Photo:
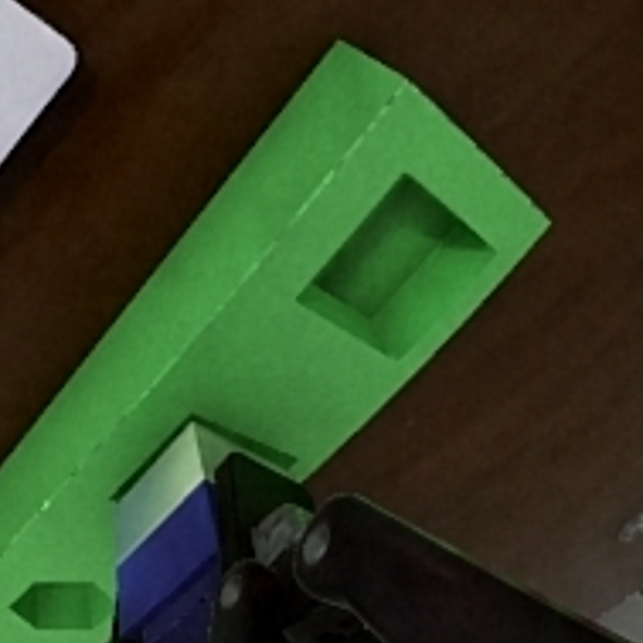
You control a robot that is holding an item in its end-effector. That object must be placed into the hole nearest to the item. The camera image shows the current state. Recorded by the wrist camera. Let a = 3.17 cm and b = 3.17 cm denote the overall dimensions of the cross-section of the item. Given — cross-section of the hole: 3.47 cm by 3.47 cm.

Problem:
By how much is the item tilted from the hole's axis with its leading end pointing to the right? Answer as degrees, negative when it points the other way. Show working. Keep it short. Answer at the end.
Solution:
Leading end at (204, 492)
20 mm back along its center line: (216, 551)
If it were straight, that would be at (219, 558)
The difference has a component of 1.3 px to the left
At about 4.58 px/mm, that's 1.3 / 4.58 = 0.3 mm
Its back end leans asin(0.3 / 20) = 1° that way, so its leading end points to the right
So: 1
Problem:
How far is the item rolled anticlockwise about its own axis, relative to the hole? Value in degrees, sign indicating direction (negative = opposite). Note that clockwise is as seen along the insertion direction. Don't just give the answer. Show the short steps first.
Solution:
Across its leading end, its midline runs from (166, 531) to (246, 448)
Matched to the hole, that would run from (166, 531) to (245, 448)
So it's rolled about 1° clockwise
So: -1
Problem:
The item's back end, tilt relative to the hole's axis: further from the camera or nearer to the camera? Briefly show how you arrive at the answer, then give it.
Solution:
If it were straight, the item would be seen about 51° from end-on
It's seen about 43° from end-on
Its back end leans 51 - 43 = 8° nearer to the camera, so its leading end points further from the camera
So: nearer
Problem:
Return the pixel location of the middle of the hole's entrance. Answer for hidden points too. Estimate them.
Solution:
(204, 480)
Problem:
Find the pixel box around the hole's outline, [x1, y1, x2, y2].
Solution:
[107, 412, 299, 535]
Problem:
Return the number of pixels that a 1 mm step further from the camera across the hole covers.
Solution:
2.5
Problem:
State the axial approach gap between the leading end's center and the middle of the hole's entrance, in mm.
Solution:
5.4 mm
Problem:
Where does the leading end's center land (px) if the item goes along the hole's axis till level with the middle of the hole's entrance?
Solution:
(200, 475)
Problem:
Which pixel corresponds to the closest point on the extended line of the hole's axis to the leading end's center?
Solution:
(208, 497)
